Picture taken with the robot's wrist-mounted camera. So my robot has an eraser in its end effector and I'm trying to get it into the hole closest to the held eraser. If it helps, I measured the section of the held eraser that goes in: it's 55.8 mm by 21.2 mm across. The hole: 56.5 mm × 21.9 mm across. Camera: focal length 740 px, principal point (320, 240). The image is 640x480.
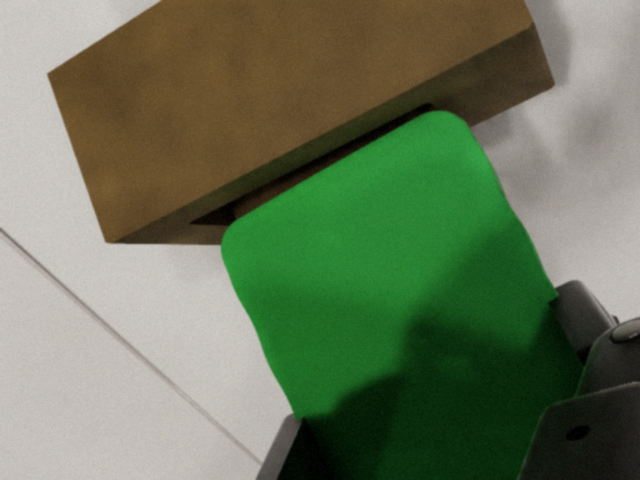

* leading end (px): (338, 174)
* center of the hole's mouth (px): (320, 172)
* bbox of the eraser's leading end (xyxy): [220, 102, 451, 232]
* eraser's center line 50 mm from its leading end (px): (450, 397)
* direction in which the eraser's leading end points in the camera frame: [-0.43, -0.88, 0.18]
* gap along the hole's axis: 2.6 mm
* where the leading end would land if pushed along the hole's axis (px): (333, 162)
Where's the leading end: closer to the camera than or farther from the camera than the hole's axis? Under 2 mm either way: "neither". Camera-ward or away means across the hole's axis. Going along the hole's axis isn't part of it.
closer
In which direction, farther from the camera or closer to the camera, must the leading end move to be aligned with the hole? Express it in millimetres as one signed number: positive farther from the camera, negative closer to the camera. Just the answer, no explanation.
3.0
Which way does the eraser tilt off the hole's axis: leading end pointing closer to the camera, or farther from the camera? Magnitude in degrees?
farther, 1 deg
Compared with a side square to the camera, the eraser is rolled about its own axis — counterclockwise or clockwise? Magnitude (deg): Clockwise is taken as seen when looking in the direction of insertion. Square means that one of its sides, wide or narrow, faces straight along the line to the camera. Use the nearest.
counterclockwise, 10 deg
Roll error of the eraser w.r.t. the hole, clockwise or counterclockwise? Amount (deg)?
clockwise, 5 deg
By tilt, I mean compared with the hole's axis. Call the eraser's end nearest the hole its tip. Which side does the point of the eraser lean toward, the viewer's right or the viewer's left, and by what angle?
The viewer's left, 4°
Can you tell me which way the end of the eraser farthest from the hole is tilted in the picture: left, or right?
Right
